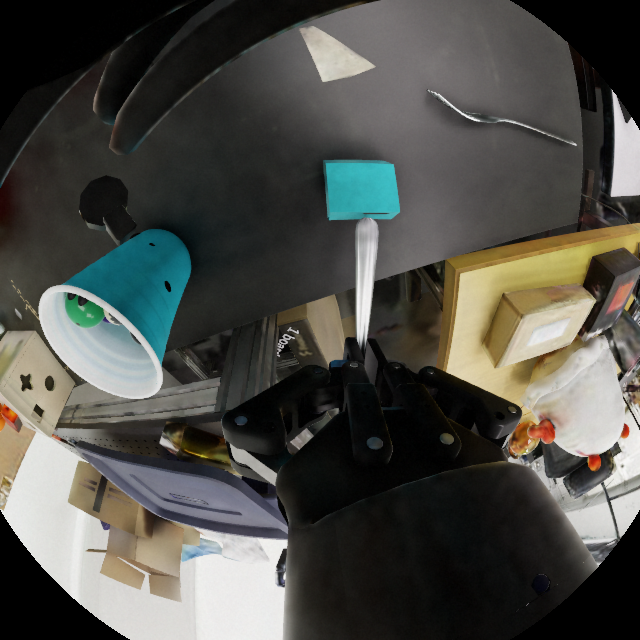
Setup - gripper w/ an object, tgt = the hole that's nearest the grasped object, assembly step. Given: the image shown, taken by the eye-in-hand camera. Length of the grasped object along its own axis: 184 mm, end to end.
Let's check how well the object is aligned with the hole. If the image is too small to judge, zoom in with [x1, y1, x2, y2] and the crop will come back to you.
[320, 190, 440, 310]
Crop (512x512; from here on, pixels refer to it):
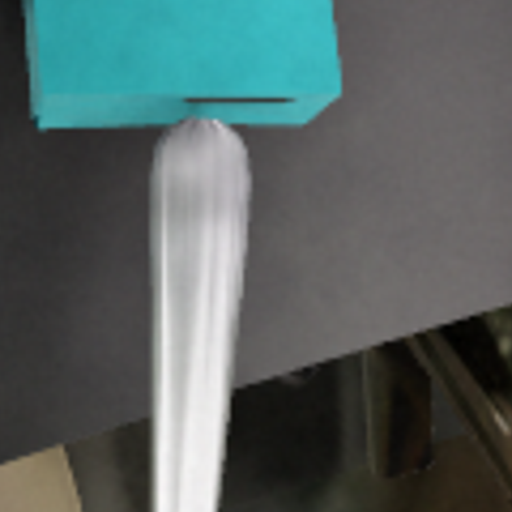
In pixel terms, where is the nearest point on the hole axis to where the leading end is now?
(241, 116)
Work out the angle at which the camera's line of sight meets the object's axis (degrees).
76°
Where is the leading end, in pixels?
(202, 119)
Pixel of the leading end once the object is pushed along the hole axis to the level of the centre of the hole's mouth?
(200, 103)
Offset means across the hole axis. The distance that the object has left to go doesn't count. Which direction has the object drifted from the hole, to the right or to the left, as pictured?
It has drifted to the left.
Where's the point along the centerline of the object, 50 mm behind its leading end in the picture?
(192, 447)
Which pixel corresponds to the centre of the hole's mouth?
(240, 100)
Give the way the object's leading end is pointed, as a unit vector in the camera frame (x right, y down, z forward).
[0.03, -0.99, -0.17]
